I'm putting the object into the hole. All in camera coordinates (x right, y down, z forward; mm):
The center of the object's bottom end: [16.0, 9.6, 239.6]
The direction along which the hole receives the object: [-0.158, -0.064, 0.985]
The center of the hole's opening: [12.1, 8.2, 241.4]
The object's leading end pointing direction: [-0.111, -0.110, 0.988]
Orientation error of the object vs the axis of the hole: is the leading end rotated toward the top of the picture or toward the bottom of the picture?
Up
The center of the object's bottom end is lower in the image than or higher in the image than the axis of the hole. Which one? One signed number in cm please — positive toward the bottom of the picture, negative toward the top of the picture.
0.1
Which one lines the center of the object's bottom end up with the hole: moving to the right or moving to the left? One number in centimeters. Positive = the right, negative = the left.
-0.4
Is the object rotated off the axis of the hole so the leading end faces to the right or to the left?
Right
